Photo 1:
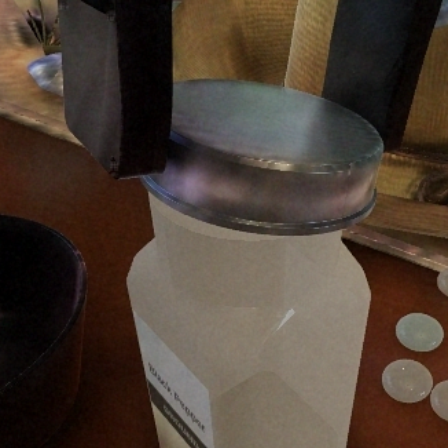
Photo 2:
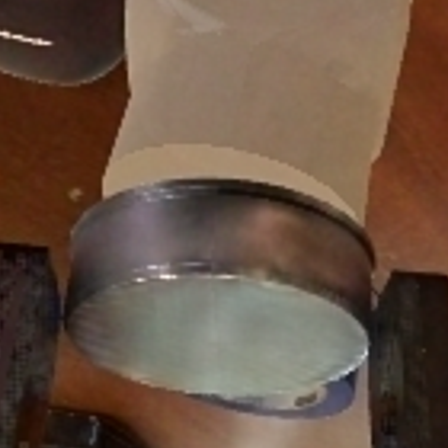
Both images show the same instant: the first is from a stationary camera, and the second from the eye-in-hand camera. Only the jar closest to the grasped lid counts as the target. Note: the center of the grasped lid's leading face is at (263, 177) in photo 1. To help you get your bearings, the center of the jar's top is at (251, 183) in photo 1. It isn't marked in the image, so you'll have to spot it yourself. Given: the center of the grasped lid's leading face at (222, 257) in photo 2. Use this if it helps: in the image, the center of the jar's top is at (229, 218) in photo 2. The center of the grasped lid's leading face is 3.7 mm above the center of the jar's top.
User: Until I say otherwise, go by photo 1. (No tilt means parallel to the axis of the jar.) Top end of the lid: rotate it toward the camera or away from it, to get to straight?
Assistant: Toward
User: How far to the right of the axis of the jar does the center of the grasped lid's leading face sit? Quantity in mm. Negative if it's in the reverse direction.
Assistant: 2
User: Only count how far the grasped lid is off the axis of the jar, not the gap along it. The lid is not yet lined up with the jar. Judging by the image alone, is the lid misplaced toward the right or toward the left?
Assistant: Toward the right
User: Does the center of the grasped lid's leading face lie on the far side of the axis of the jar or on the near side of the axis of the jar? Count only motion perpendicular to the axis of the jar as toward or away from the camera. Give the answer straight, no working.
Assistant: near side
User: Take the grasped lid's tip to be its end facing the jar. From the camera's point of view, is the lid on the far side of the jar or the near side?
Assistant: The near side
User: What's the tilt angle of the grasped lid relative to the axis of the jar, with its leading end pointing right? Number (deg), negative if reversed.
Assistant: -6.4
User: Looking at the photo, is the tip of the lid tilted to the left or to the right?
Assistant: To the left.
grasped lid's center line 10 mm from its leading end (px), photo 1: (268, 127)
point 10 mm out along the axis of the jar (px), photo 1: (249, 137)
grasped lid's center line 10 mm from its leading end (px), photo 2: (217, 326)
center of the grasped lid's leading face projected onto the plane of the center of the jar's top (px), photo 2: (227, 233)
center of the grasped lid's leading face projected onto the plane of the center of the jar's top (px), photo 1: (263, 194)
